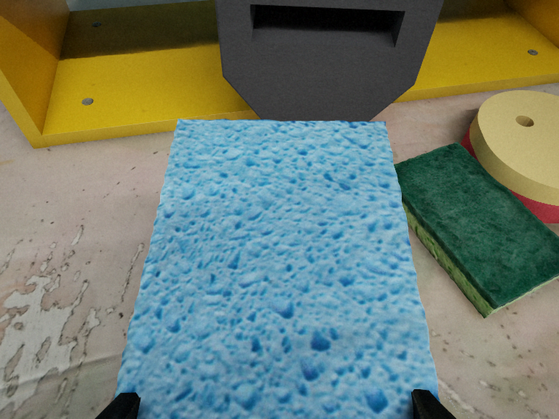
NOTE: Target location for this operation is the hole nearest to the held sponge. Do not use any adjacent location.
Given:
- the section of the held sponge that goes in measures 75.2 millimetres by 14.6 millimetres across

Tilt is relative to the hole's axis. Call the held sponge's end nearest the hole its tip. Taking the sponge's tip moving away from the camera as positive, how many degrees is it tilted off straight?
-3°

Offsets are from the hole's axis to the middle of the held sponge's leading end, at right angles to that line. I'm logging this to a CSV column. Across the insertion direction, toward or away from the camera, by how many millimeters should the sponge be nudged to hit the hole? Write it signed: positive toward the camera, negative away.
-11.2

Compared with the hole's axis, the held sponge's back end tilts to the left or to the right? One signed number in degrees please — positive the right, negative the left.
1

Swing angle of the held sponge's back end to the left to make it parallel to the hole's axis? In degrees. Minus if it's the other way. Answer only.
1

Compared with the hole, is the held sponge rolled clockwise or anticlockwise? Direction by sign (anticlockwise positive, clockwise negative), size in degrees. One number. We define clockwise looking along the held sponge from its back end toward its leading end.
1

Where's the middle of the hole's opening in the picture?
(325, 27)

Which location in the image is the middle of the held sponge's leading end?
(281, 132)

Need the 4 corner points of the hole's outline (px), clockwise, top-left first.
(249, 4), (405, 10), (395, 47), (250, 41)

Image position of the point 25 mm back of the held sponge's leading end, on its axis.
(280, 185)

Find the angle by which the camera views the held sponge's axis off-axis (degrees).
45

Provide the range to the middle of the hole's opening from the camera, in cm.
23.3 cm

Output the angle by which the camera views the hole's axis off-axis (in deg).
28

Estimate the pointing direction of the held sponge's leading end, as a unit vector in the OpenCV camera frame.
[0.01, -0.83, 0.56]

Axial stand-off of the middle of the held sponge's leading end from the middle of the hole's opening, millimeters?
95.7 mm

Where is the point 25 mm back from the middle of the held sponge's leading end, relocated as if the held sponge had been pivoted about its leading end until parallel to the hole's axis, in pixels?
(278, 183)

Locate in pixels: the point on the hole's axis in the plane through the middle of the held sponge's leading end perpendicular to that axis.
(333, 152)

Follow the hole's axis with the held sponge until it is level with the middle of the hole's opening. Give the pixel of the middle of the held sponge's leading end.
(287, 7)
